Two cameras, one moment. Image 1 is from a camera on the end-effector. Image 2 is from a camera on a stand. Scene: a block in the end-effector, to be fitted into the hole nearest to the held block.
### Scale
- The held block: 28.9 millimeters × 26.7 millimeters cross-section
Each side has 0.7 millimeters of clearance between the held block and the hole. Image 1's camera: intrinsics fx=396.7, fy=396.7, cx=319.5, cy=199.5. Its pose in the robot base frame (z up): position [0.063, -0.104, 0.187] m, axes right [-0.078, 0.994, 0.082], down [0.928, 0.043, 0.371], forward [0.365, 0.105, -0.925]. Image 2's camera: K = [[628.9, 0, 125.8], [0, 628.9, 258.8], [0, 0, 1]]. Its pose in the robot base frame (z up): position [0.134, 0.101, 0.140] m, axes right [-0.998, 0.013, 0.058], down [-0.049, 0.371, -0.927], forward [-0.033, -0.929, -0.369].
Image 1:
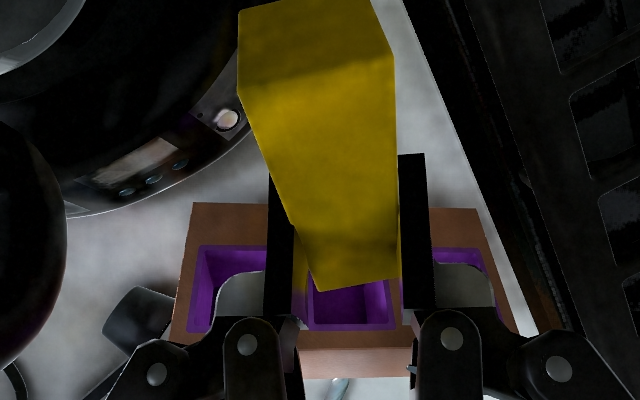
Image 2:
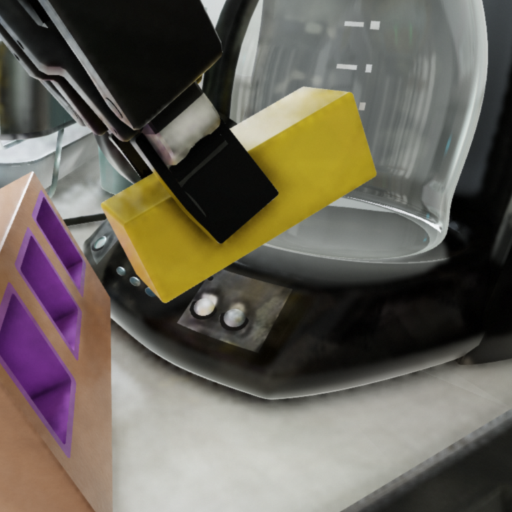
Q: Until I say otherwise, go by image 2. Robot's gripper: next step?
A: Tilt the block's tail end 4° down in the image and 15° closer to the camera, pivoting on its leading end. Twist it 4° clockwise, as seen from its tail end. Shift the block 3.4 mm closer to the camera. Then push it straight in.

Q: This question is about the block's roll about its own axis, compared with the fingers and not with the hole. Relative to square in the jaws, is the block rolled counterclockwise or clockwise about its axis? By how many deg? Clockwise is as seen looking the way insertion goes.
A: counterclockwise, 9°

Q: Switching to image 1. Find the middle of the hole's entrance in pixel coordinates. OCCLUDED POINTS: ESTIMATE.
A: (348, 285)

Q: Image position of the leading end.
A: (351, 247)

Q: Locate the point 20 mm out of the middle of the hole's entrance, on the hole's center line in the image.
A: (357, 261)

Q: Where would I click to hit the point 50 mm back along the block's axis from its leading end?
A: (329, 140)

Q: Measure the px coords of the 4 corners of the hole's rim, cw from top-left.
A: (311, 251), (378, 251), (389, 323), (314, 324)

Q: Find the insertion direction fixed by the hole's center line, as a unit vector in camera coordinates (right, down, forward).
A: [-0.10, 0.60, 0.79]

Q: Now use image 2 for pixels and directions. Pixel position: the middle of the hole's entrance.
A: (51, 290)

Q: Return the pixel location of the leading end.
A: (130, 252)

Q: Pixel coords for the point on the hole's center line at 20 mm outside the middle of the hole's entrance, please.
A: (108, 262)

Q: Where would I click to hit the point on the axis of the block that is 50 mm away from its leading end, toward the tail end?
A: (266, 172)

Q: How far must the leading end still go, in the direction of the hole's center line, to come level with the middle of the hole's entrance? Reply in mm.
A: 26.8 mm

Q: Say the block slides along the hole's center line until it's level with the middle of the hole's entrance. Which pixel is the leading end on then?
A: (55, 290)

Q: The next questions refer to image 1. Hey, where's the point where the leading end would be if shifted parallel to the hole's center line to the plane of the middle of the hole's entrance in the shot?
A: (340, 281)
